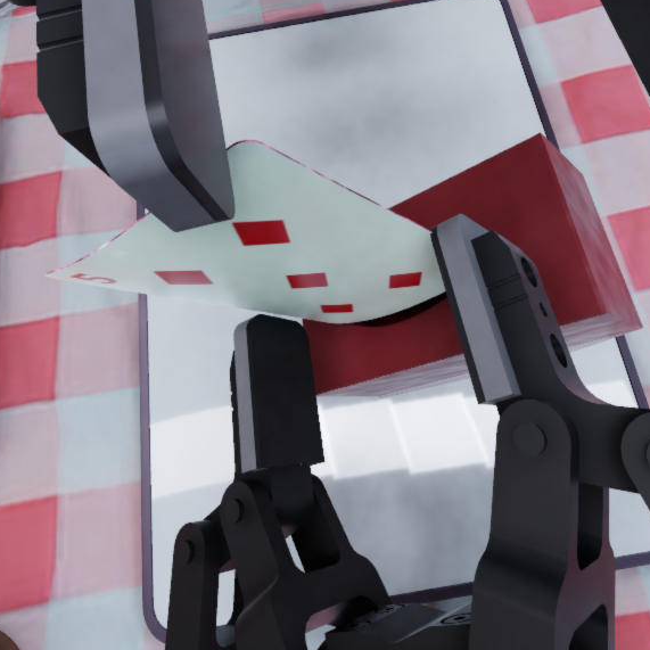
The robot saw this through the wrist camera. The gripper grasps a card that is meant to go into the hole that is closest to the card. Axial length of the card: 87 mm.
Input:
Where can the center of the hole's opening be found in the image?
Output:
(412, 301)
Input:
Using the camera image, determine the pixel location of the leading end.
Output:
(408, 302)
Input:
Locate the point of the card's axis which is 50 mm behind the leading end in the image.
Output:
(286, 269)
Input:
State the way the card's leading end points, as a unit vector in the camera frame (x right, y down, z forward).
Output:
[0.59, 0.26, 0.76]
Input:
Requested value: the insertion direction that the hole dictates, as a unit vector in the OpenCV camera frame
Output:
[0.64, 0.25, 0.73]
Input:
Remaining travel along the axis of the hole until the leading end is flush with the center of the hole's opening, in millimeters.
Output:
6.8 mm
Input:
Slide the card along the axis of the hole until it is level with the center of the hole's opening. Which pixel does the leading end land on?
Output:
(421, 305)
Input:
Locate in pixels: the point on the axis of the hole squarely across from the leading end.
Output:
(399, 298)
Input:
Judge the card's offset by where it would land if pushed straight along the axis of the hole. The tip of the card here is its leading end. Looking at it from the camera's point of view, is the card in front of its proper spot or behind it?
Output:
front
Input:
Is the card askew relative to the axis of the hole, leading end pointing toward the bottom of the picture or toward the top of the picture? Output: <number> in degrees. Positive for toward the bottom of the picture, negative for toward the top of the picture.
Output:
1.1
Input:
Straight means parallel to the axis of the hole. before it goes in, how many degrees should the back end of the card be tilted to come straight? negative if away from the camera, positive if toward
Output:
-3.0°
